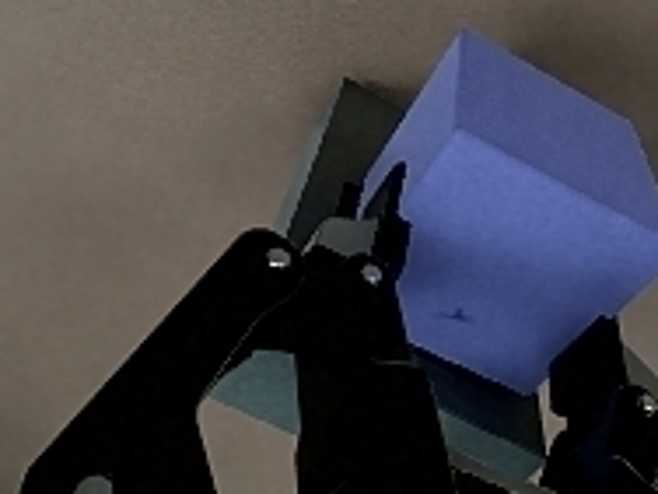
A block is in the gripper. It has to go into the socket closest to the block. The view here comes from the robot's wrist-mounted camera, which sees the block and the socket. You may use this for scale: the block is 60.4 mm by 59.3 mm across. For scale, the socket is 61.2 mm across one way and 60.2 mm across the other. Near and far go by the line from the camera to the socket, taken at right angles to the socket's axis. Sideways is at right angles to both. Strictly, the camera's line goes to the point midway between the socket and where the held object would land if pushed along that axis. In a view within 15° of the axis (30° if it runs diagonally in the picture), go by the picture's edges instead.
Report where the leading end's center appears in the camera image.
x=438, y=277
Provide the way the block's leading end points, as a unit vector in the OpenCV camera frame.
[-0.49, 0.73, 0.48]
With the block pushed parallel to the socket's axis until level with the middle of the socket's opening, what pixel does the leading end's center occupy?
x=431, y=286
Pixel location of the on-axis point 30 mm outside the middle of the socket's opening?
x=475, y=210
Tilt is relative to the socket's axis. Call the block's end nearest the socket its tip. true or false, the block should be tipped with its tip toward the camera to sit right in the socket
true
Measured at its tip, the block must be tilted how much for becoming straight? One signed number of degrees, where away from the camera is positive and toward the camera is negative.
-5°
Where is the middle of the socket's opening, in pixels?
x=419, y=279
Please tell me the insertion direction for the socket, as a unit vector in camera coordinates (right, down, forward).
[-0.53, 0.74, 0.41]
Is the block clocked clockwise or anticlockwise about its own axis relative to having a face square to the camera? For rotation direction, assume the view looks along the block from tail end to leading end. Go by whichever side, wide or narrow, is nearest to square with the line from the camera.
Anticlockwise
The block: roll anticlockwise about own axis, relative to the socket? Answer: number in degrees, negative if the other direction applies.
0
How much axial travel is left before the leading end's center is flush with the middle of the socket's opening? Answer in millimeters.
4.1 mm
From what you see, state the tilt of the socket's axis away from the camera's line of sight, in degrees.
56
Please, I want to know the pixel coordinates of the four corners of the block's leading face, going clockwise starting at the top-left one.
x=365, y=177, x=518, y=253, x=528, y=400, x=329, y=310
